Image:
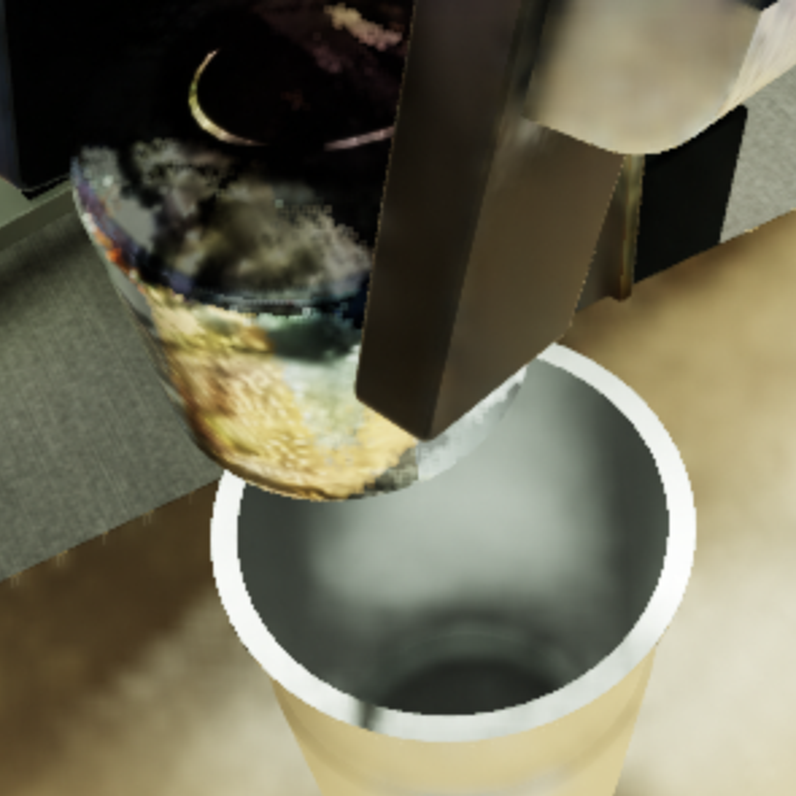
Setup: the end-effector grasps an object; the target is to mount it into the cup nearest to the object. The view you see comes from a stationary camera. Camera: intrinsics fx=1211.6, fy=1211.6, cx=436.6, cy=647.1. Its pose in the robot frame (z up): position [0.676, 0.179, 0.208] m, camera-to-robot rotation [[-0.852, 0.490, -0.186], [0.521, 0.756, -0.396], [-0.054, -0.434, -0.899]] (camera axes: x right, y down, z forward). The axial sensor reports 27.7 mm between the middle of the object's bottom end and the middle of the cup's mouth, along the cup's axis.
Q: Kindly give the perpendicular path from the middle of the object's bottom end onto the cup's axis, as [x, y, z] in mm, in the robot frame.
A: [-5.8, 8.7, 0.0]

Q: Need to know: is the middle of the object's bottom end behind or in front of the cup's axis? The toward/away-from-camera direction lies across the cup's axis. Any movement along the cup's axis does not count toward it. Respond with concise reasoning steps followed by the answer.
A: Bottom at (344, 339), cup at (450, 518)
Gap along the axis ≈ 27.7 mm
Pushed straight in, it lands at (372, 490)
Its miss has a component of 38.4 px away from the viewer
Scale that way ≈ 7.01 px/mm
Offset = 38.4 / 7.01 = 5.5 mm
Answer: behind

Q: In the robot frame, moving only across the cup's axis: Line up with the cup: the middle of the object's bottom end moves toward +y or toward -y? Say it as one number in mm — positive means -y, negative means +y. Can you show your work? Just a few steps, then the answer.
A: Move to the right ≈ 8.9 mm, along [-0.91, 0.41, 0.00]
Move away from the viewer ≈ -5.5 mm, along [-0.41, -0.91, 0.00]
y: 8.9 × 0.41 + -5.5 × -0.91 = 8.7 mm
Answer: -8.7

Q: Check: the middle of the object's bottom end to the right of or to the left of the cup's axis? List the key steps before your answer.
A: Bottom at (344, 339), cup at (450, 518)
Gap along the axis ≈ 27.7 mm
Pushed straight in, it lands at (372, 490)
Its miss has a component of 73.7 px to the left
Scale that way ≈ 8.28 px/mm
Offset = 73.7 / 8.28 = 8.9 mm
Answer: left

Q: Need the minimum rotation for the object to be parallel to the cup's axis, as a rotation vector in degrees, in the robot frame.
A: [3, -2, 0]

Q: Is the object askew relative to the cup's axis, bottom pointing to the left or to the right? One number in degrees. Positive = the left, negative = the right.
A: -1

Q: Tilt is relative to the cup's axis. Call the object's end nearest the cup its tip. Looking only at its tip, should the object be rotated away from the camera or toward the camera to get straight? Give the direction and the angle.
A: Toward the camera, 4°

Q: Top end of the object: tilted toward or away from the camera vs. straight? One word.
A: toward
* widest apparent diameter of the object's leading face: 371 px
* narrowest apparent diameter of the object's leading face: 305 px
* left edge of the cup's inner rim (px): (236, 547)
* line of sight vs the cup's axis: 32°
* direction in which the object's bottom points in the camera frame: [0.06, 0.38, 0.92]
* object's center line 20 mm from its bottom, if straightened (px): (316, 185)
